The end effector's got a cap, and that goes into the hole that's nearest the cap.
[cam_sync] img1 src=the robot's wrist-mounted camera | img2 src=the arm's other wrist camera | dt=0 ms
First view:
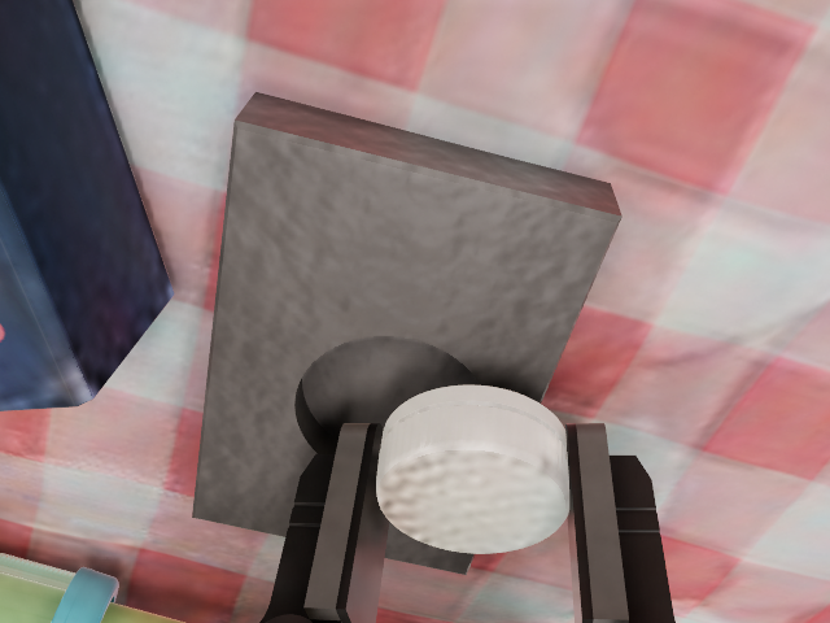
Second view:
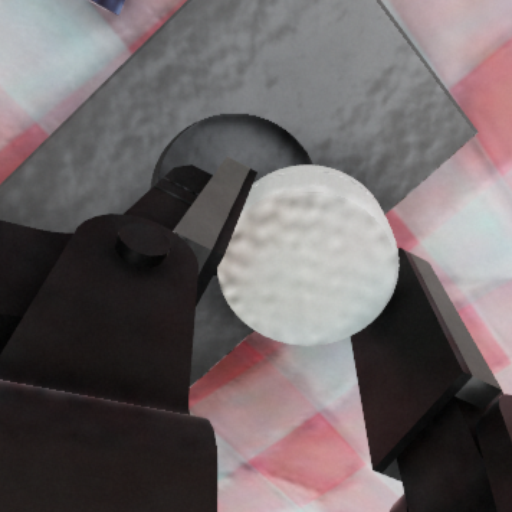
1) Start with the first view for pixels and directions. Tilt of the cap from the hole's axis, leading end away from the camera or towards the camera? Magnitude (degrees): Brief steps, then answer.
If it were straight, the cap would be seen about 43° from end-on
It's seen about 53° from end-on
Its rear end leans 53 - 43 = 10° away from the camera, so its leading end points towards the camera
So: Towards, 10°
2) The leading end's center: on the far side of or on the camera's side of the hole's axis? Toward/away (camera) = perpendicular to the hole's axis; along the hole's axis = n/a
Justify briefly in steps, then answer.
The first view: leading end at [474, 445], hole at [391, 415]
The second view: leading end at [306, 242], hole at [236, 199]
Let g be the gap along the axis, d the offset away from the first view's camera, and s the offset to the right in the first view
s ≈ 17.0 mm
In the first view it looks 3.5 mm out along the axis: 0.66 g + 0.74 d - 0.06 s = 3.5
In the second view it looks 7.2 mm out along the axis: 0.23 g + 0.87 d + 0.44 s = 7.2
Solving: g = 10.2 mm, d = -3.0 mm
So: Camera's side
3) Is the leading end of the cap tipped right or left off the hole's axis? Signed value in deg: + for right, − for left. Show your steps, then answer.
Leading end at [474, 445]
10 mm back along its center line: [472, 490]
If it were straight, that would be at [474, 484]
The difference has a component of 1.2 px left
At about 5.51 px/mm, that's 1.2 / 5.51 = 0.2 mm
Its rear end leans asin(0.2 / 10) = 1° that way, so its leading end points right
So: 1
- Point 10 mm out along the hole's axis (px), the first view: [386, 449]
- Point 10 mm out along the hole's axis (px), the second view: [235, 210]
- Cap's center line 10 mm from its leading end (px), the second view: [307, 265]
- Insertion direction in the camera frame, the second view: [-0.11, -0.23, 0.97]
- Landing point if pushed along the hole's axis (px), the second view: [301, 228]
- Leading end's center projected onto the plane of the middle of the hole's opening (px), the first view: [474, 410]
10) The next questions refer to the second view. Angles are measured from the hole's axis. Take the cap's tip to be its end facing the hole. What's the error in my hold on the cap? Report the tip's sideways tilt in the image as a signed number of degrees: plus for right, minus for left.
8°
